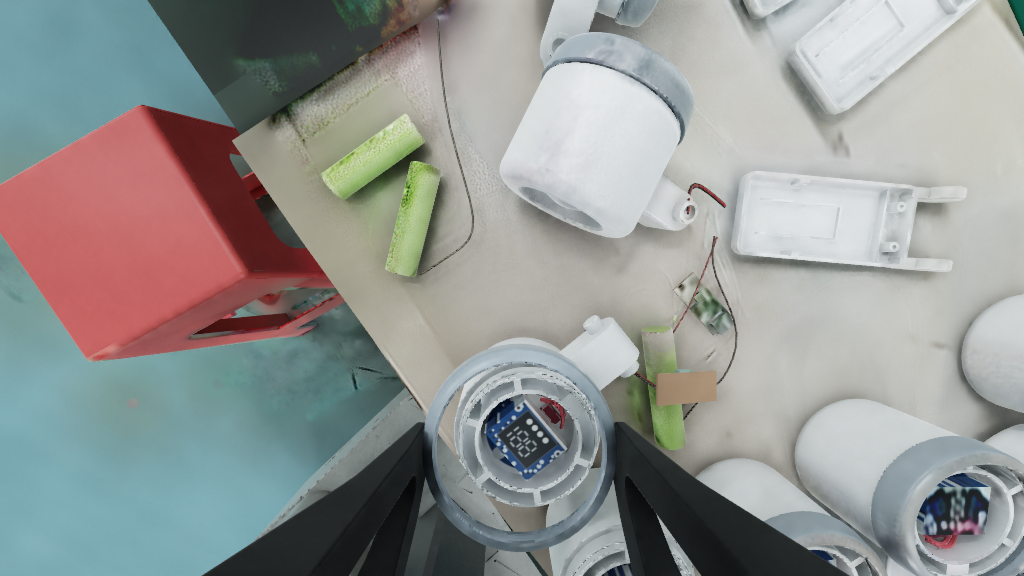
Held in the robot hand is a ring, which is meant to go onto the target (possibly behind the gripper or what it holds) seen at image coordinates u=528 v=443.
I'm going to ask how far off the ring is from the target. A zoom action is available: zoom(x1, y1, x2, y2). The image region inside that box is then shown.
zoom(360, 196, 740, 576)
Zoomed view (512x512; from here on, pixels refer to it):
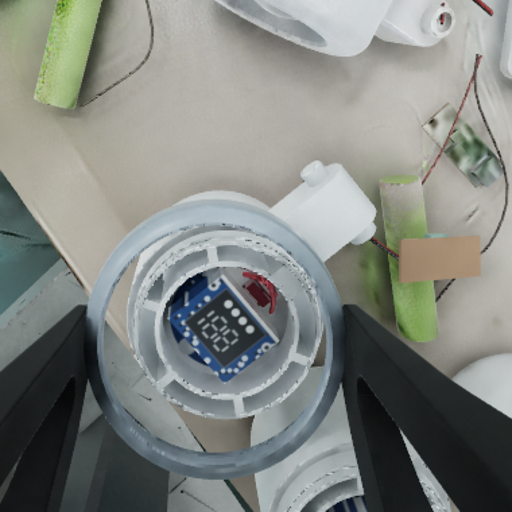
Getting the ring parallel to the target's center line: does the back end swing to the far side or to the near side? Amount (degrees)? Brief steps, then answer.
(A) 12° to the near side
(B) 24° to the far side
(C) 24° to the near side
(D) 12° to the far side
Leading end at (214, 325)
10 mm back along its center line: (214, 339)
If it were straight, that would be at (215, 348)
The difference has a component of 8.7 px to the near side
At about 4.37 px/mm, that's 8.7 / 4.37 = 2.0 mm
Its back end leans asin(2.0 / 10) = 12° that way, so its leading end points to the far side
Final answer: D
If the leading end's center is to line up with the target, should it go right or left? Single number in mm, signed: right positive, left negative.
+3.1
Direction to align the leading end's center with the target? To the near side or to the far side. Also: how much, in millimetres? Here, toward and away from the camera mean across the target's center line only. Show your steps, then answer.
Leading end at (214, 325), target at (227, 332)
Gap along the axis ≈ 16.3 mm
Pushed straight on, it lands at (211, 294)
Its miss has a component of 39.6 px to the near side
Scale that way ≈ 3.5 px/mm
Offset = 39.6 / 3.5 = 11.3 mm
Final answer: Far side, 11.3 mm
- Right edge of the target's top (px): (320, 322)
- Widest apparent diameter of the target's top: 187 px
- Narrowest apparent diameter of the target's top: 177 px
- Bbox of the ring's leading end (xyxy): [89, 198, 339, 459]
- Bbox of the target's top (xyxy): [134, 242, 319, 419]
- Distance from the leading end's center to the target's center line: 11.7 mm
